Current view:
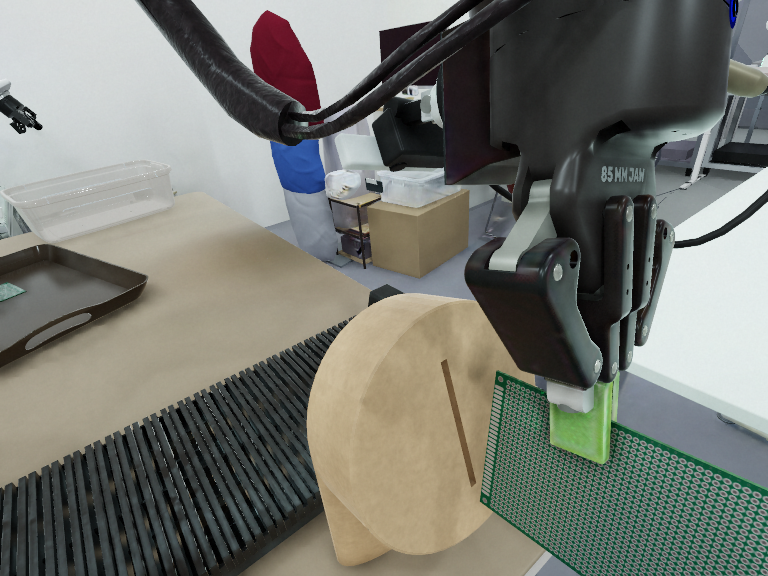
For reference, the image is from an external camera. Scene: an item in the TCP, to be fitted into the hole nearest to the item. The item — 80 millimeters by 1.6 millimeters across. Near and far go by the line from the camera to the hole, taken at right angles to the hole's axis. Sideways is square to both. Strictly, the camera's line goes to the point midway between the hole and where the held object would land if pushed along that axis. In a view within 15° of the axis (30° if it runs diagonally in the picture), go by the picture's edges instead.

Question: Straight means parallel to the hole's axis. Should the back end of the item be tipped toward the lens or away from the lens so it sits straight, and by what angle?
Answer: Toward the lens, 11.3°
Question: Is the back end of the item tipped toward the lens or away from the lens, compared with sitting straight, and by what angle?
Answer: Away from the lens, 11.3°
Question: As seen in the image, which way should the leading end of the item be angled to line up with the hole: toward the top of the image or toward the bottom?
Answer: bottom
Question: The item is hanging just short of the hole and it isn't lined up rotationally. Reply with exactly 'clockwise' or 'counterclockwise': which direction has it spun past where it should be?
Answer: clockwise
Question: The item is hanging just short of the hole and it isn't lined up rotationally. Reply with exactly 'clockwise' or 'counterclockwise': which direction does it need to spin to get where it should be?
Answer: counterclockwise
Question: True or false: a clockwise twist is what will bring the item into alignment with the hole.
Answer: False
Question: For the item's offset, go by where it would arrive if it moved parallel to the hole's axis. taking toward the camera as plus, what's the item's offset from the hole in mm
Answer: -1.5 mm
